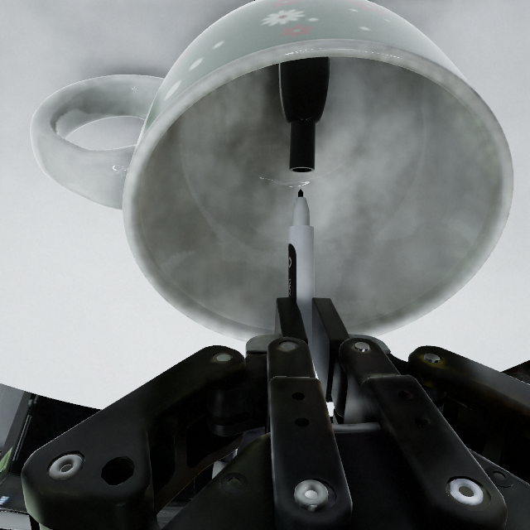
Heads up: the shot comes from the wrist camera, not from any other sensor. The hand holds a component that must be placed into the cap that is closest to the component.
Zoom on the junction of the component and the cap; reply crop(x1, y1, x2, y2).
crop(240, 150, 350, 260)
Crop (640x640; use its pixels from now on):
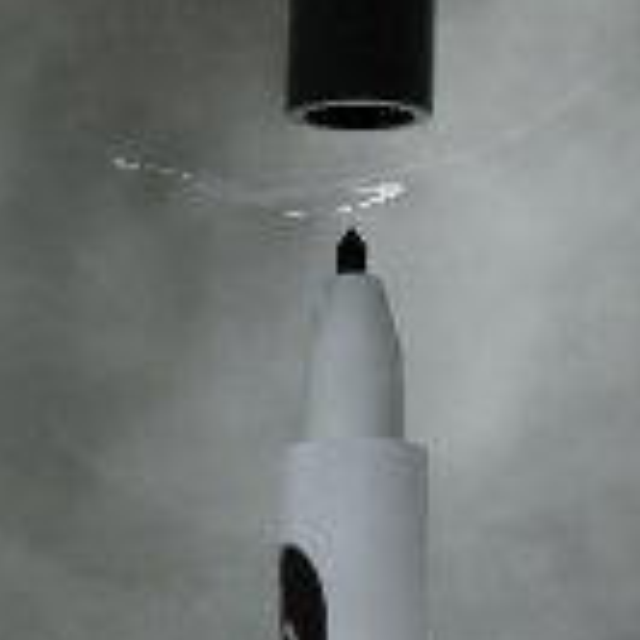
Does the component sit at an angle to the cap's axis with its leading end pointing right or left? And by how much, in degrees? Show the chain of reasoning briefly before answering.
Leading end at [351, 224]
20 mm back along its center line: [353, 512]
If it were straight, that would be at [345, 517]
The difference has a component of 8.2 px right
At about 14.84 px/mm, that's 8.2 / 14.84 = 0.6 mm
Its tail end leans asin(0.6 / 20) = 2° that way, so its leading end points left
Answer: Left, 2°
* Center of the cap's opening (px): [358, 117]
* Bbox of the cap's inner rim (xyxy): [304, 104, 413, 129]
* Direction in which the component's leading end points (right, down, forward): [0.00, -0.99, 0.14]
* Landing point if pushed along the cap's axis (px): [353, 122]
